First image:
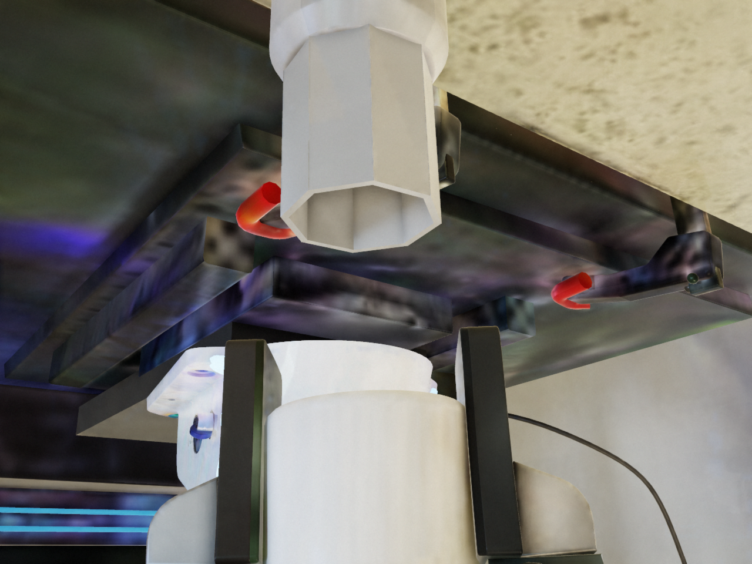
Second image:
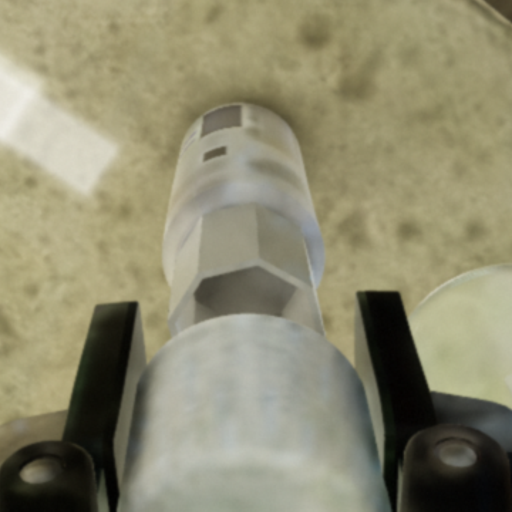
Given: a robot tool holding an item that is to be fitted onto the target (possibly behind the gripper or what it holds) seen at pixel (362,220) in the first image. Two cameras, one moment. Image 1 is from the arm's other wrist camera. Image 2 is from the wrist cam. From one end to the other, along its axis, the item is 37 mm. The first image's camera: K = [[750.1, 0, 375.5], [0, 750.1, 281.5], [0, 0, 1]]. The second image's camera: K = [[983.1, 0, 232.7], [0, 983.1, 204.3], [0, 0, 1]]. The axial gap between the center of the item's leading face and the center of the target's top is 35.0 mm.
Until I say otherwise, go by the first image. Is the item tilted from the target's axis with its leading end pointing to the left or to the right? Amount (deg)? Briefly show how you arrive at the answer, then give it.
Leading end at [367, 411]
20 mm back along its center line: [372, 532]
If it were straight, that would be at [370, 532]
The difference has a component of 2.4 px to the right
At about 6.09 px/mm, that's 2.4 / 6.09 = 0.4 mm
Its tail end leans asin(0.4 / 20) = 1° that way, so its leading end points to the left
Final answer: left, 1°
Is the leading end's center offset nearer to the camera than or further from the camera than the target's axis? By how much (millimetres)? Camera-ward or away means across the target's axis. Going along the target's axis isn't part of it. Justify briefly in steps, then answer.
The first image: leading end at [367, 411], target at [362, 220]
The second image: leading end at [250, 410], target at [247, 332]
Let g be the gap along the axis, d the offset away from the first image's camera, and s the offset to the right in the first image
s ≈ 0.1 mm
In the first image it looks 33.2 mm out along the axis: 0.9 g + 0.44 d = 33.2
In the second image it looks 11.8 mm out along the axis: 0.44 g - 0.9 d - 0.03 s = 11.8
Solving: g = 34.9 mm, d = 4.0 mm
Final answer: further, 4.0 mm
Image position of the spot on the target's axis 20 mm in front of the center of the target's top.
[364, 322]
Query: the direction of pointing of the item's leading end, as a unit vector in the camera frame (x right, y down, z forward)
[-0.05, -0.92, 0.38]
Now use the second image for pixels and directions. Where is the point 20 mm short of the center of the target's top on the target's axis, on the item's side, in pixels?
[249, 384]
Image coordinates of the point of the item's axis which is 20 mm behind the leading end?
[250, 490]
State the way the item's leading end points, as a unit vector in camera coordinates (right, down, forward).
[0.02, -0.34, 0.94]
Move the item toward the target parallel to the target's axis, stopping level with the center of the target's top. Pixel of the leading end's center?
[246, 312]
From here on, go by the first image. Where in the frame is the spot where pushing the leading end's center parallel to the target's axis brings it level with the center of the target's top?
[363, 229]
